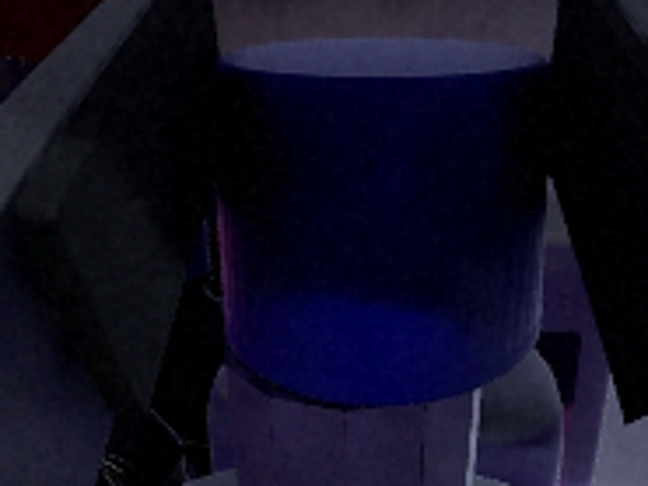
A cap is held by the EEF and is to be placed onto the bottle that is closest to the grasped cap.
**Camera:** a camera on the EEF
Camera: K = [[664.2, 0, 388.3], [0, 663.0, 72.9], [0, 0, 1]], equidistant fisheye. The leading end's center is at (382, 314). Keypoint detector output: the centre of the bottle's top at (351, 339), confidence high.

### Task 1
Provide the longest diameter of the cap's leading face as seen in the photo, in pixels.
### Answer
314

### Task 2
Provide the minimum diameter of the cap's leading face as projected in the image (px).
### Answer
155

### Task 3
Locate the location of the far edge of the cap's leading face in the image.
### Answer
(379, 252)

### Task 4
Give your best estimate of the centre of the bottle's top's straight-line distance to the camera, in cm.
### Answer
8.6 cm

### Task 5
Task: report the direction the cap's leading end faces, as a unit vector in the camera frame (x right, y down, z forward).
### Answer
[0.00, 0.99, 0.15]

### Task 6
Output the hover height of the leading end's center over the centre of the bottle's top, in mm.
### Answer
3.2

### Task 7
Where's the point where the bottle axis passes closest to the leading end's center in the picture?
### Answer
(351, 316)

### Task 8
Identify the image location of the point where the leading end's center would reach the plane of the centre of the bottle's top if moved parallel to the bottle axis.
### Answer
(382, 337)

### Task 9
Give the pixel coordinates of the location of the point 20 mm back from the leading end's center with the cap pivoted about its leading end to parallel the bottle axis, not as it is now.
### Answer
(384, 161)

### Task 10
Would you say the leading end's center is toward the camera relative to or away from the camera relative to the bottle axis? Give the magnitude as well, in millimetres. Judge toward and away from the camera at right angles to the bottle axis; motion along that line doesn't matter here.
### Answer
0.7 mm away

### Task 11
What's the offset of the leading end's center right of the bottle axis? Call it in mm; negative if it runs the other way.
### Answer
3.9

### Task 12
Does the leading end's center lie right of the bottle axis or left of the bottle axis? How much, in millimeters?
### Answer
3.9 mm right

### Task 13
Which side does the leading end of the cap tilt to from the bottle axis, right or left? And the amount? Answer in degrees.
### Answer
1° right

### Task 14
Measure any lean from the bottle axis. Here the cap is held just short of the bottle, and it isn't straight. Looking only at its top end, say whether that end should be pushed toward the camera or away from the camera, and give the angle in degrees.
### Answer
Away from the camera, 4°

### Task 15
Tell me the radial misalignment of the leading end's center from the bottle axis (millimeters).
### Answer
3.9
